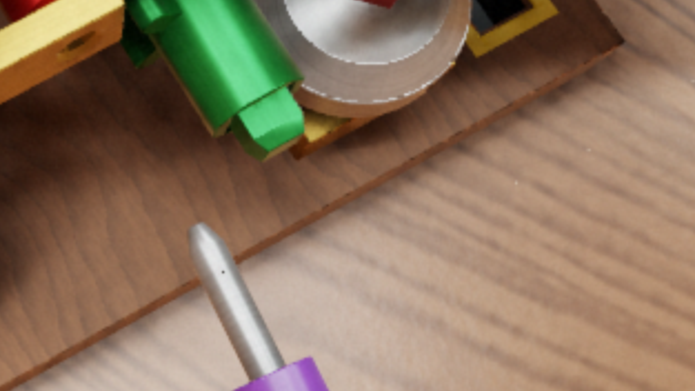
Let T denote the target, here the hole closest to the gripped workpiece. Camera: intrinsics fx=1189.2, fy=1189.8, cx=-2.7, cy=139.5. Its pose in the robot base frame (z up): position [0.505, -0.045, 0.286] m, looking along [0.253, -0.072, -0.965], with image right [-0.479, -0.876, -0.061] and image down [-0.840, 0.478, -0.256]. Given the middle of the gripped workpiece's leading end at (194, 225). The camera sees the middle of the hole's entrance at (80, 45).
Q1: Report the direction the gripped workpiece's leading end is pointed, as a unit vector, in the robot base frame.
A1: [0.99, -0.09, -0.04]
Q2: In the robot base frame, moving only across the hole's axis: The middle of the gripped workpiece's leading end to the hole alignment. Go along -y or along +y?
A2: +y
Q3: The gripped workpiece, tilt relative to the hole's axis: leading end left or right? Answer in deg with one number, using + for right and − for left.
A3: 5
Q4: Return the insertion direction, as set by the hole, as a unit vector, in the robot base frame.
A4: [1.00, 0.00, 0.00]
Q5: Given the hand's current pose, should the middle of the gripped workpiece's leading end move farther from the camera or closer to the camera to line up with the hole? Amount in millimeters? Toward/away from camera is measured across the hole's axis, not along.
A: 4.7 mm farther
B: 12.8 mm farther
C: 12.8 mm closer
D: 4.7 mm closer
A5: D
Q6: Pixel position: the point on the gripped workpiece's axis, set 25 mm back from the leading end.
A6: (268, 374)
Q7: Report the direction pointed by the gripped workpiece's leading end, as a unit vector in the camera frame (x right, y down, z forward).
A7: [-0.39, -0.87, 0.30]
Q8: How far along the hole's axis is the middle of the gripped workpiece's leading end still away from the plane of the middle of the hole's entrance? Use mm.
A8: 33.3 mm
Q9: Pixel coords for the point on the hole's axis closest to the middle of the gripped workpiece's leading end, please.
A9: (189, 225)
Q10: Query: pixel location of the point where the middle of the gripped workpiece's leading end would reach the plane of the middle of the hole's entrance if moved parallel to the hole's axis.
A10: (88, 50)
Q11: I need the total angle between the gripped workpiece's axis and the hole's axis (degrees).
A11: 6°
